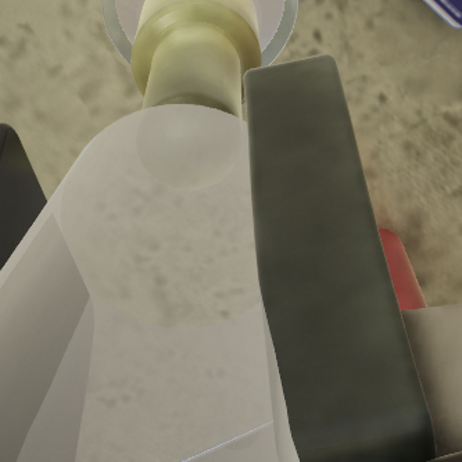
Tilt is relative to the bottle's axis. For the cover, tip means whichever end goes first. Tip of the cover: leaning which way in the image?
Right
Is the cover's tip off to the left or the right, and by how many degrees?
The right, 4.3°
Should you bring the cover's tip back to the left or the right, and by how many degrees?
The left, 4.3°
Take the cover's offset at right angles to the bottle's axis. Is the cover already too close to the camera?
Yes
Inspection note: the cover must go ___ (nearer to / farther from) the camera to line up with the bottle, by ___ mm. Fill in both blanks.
Farther from, 4 mm
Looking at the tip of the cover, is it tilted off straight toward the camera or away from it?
Away
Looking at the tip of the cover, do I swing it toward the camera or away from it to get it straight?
Toward
